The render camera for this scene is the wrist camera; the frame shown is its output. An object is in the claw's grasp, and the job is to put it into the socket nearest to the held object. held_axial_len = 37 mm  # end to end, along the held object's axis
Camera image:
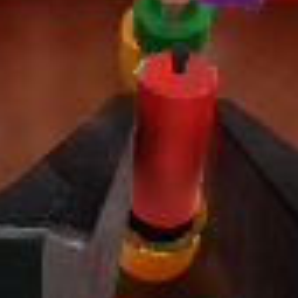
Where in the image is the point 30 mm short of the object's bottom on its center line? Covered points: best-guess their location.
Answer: (177, 80)

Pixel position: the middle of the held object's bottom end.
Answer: (162, 201)

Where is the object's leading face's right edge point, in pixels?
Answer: (197, 207)

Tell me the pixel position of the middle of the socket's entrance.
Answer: (159, 205)

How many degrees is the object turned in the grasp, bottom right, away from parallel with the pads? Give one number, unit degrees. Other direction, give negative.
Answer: 0

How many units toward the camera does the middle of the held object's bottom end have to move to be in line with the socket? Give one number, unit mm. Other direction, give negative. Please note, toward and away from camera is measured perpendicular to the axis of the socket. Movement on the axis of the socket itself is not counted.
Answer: -0.8

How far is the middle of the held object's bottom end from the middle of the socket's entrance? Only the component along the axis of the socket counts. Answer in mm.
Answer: 4.2 mm

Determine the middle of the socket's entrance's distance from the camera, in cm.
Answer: 12.8 cm

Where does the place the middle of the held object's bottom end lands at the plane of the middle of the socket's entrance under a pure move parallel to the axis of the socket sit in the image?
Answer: (161, 209)

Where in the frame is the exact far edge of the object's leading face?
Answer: (167, 176)

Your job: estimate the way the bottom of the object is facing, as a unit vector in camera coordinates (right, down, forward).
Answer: [-0.06, 0.85, 0.53]

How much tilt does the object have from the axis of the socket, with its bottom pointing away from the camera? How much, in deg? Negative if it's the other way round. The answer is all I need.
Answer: -20

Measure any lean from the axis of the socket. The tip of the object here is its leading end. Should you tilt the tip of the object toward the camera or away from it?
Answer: away

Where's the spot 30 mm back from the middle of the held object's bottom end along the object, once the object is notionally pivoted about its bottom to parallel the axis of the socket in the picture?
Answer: (176, 126)

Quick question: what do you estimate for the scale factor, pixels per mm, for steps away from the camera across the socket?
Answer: 4.6
